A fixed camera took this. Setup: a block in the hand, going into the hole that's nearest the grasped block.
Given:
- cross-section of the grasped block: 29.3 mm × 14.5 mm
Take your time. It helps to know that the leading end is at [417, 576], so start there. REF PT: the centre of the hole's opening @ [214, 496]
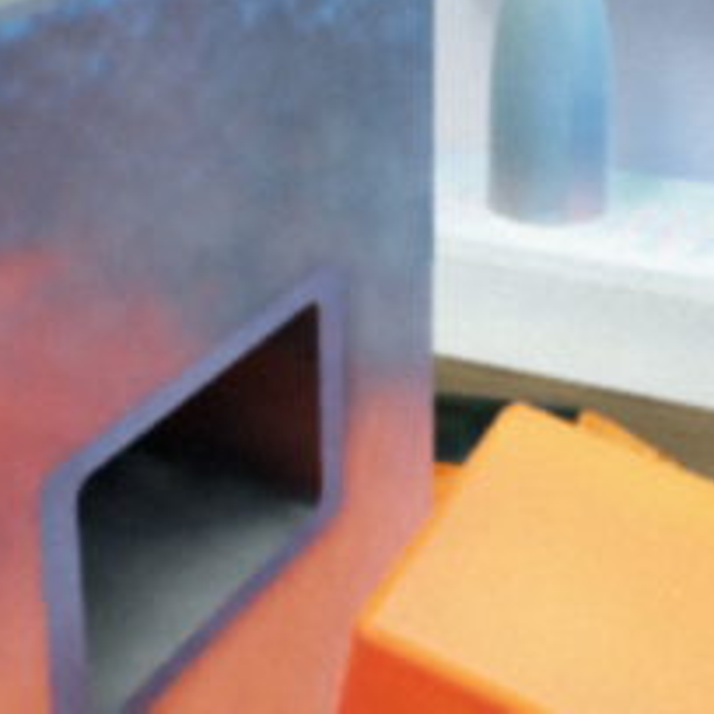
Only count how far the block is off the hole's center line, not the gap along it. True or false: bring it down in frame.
False

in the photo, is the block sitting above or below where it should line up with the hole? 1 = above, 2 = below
2

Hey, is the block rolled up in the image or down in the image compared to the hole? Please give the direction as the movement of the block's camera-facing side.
Down

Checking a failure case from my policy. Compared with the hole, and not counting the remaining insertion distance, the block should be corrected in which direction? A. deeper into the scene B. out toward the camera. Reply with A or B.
B

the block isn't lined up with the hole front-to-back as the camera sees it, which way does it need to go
forward, toward the camera

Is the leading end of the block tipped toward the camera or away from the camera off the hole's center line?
Toward
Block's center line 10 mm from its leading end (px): [554, 641]
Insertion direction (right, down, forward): [-0.85, -0.12, 0.52]
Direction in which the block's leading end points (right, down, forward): [-0.86, -0.31, 0.40]
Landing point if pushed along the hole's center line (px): [222, 518]
